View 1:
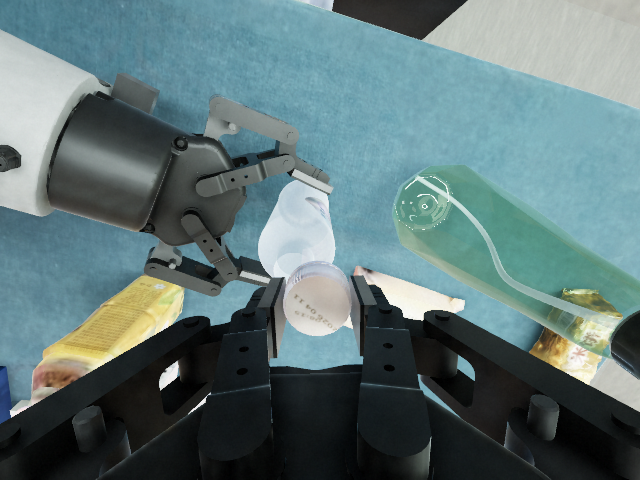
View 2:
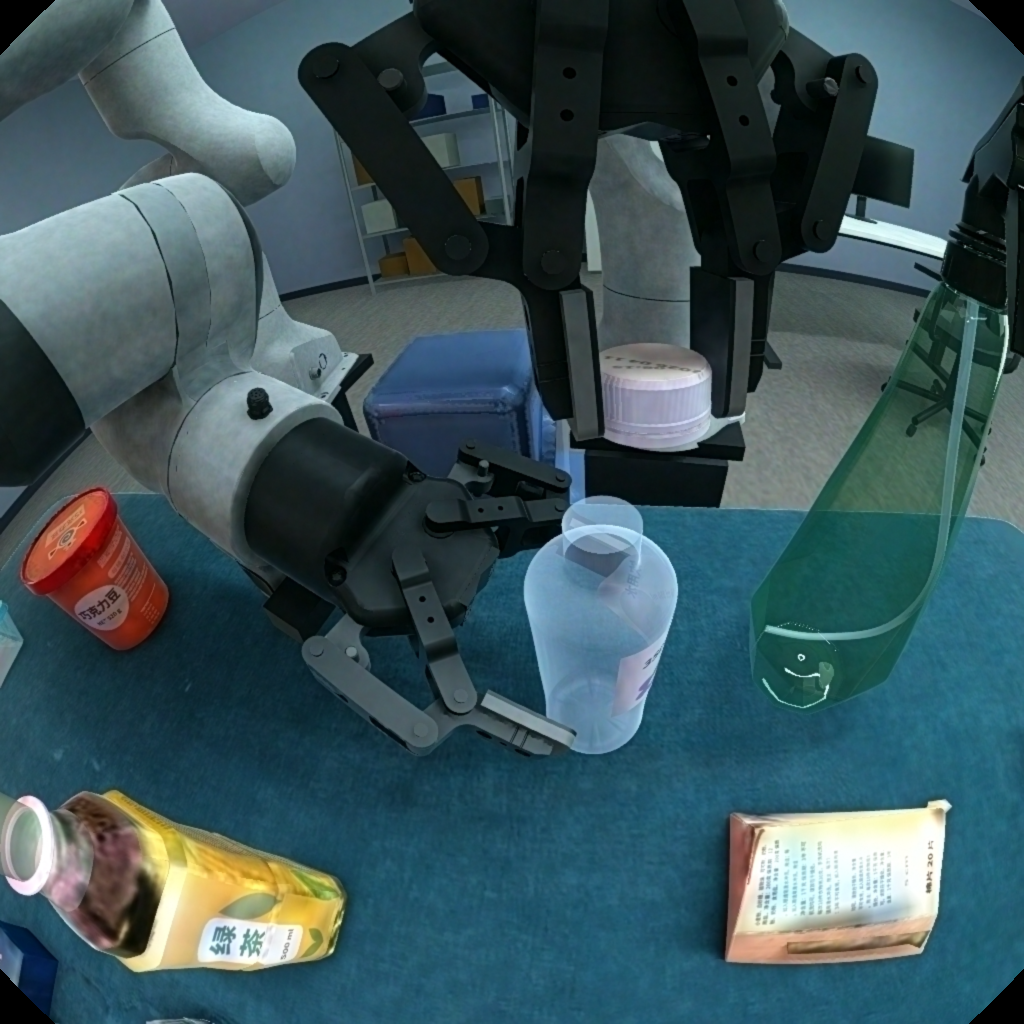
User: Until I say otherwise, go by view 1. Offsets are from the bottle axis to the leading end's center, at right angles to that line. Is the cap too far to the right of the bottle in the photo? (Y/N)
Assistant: Y
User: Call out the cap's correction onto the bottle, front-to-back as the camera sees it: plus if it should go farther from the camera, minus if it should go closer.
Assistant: +4.9 mm
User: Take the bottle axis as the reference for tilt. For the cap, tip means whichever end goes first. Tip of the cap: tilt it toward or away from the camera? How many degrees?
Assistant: Toward, 7°
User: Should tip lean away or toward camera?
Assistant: toward
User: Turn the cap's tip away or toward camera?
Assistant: toward
